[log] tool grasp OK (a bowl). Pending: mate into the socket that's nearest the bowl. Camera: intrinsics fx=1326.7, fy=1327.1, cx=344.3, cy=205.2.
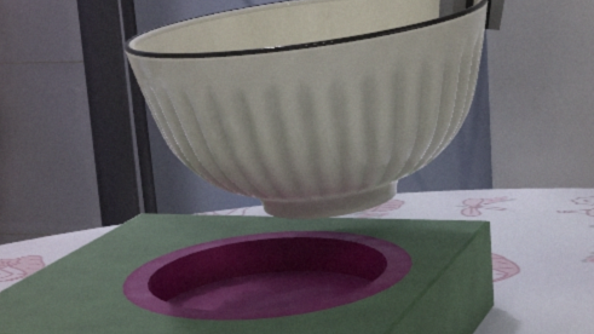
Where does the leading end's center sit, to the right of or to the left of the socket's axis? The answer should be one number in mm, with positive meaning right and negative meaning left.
22.9
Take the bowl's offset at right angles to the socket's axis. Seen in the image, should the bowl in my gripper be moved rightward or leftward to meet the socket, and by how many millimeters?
Leftward, 22.9 mm
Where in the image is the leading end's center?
(330,198)
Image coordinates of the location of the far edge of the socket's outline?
(267,238)
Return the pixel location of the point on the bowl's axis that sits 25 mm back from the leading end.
(320,128)
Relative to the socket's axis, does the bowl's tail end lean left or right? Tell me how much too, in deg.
left, 3°
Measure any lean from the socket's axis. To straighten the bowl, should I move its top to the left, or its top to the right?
Top to the right
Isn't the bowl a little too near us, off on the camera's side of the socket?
No
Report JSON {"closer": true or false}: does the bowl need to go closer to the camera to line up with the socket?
{"closer": true}
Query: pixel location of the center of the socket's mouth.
(267,270)
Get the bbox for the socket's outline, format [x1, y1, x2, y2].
[147, 237, 386, 310]
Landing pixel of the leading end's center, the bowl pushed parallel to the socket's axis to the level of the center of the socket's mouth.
(333,245)
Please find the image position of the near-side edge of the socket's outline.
(267,309)
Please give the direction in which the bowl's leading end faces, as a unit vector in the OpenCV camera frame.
[0.13, 0.96, 0.26]
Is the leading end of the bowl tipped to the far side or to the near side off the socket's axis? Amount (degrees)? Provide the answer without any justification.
far side, 1°
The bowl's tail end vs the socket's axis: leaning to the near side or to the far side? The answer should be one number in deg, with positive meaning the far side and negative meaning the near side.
-1
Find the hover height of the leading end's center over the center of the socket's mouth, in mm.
16.5 mm
